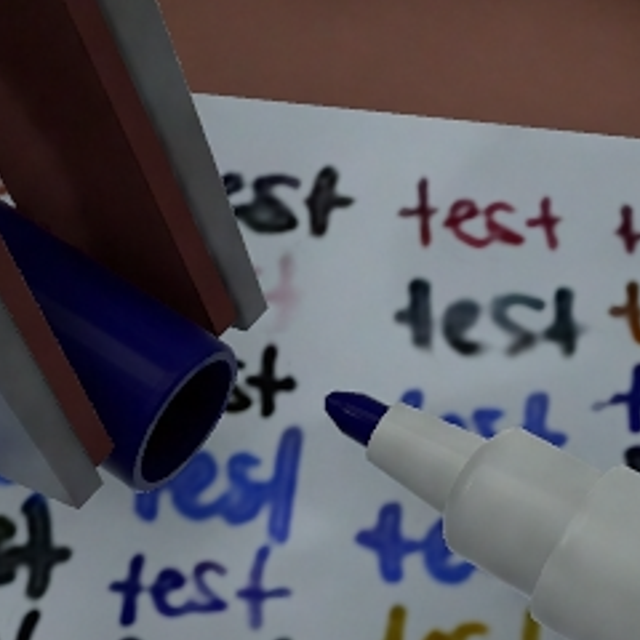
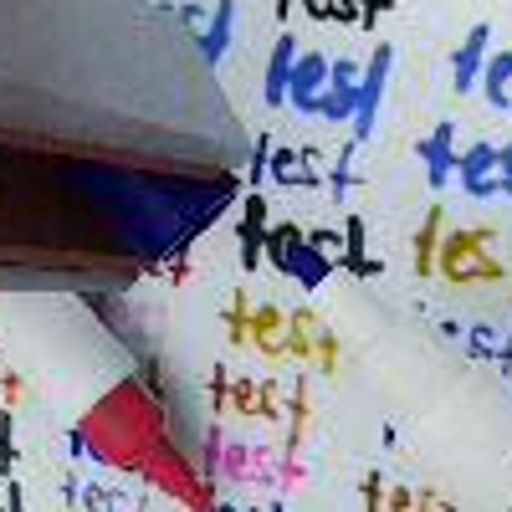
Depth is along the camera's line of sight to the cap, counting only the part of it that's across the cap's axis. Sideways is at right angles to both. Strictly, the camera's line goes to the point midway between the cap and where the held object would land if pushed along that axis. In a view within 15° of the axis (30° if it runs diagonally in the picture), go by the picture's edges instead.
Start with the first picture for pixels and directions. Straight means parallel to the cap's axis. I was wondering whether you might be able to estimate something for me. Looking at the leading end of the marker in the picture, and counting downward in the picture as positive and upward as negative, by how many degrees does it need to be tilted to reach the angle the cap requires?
-3.1°

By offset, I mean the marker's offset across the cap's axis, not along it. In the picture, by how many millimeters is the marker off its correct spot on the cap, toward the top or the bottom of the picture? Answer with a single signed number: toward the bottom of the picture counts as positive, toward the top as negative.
-9.1 mm

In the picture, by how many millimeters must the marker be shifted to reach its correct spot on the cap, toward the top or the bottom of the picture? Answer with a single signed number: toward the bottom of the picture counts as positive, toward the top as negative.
+9.1 mm

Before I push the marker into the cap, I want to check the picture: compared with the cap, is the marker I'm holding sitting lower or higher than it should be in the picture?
higher

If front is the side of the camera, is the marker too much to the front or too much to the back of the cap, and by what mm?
Too much to the back, 2.1 mm.

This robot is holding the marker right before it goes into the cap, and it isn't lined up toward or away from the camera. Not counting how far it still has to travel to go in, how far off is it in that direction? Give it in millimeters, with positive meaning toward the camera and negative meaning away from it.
-2.1 mm
